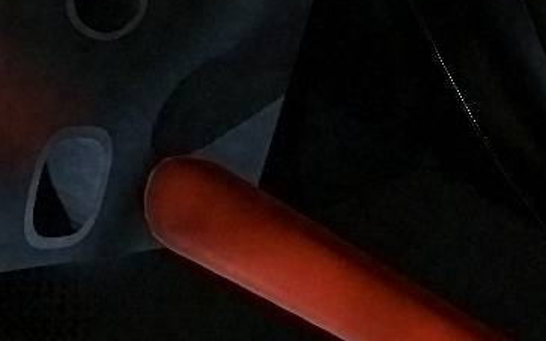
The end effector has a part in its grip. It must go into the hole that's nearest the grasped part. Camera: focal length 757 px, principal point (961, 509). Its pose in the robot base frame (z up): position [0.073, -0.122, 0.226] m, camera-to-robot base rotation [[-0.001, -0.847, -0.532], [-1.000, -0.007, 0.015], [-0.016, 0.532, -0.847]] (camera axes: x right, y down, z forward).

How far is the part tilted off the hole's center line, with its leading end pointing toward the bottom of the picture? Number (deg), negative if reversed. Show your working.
Leading end at (157, 185)
30 mm back along its center line: (345, 291)
If it were straight, that would be at (348, 290)
The difference has a component of 2.2 px toward the bottom of the picture
At about 5.72 px/mm, that's 2.2 / 5.72 = 0.4 mm
Its tail end leans asin(0.4 / 30) = 1° that way, so its leading end points toward the top of the picture
=> -1
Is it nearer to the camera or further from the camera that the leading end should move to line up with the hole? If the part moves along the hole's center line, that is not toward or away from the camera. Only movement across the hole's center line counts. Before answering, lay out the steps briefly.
Leading end at (157, 185), hole at (69, 188)
Gap along the axis ≈ 6.7 mm
Pushed straight in, it lands at (111, 160)
Its miss has a component of 15.3 px further from the camera
Scale that way ≈ 5.27 px/mm
Offset = 15.3 / 5.27 = 2.9 mm
=> nearer
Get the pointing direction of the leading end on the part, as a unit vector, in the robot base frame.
[0.58, 0.82, -0.02]
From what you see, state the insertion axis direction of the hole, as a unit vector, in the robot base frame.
[0.58, 0.81, 0.00]
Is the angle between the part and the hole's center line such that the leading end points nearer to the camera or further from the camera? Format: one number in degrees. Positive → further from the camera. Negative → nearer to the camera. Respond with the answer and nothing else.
+1
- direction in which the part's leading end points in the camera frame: [-0.82, -0.51, -0.28]
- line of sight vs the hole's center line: 57°
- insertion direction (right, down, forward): [-0.82, -0.50, -0.30]
